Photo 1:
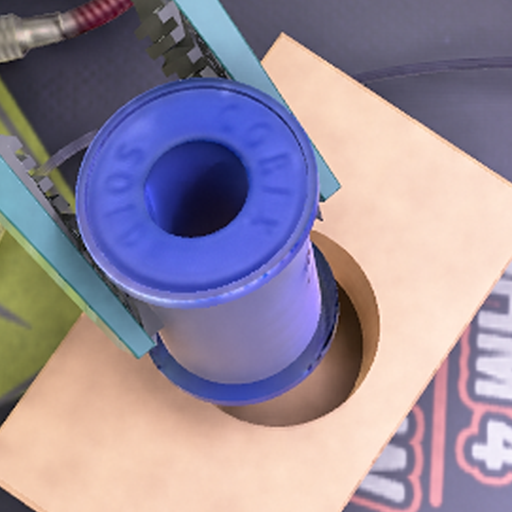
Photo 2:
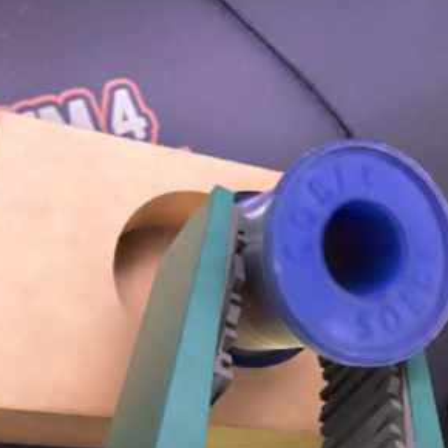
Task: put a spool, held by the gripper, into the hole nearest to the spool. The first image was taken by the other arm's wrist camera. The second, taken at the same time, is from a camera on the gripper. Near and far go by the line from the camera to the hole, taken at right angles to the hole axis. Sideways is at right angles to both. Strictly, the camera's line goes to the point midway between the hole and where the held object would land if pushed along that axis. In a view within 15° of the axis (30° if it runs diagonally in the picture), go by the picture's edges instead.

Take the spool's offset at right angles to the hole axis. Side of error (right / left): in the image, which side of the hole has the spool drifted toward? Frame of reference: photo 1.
Left
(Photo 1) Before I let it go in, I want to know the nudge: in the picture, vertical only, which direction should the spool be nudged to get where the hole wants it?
Up
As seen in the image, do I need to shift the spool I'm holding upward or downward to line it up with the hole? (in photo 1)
upward
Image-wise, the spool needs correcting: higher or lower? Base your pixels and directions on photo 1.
Higher
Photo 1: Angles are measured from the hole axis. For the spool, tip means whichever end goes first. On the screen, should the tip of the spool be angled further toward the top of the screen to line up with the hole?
Yes
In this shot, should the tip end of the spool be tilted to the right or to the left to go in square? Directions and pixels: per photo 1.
It should be tilted to the left.
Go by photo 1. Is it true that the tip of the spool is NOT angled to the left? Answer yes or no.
yes
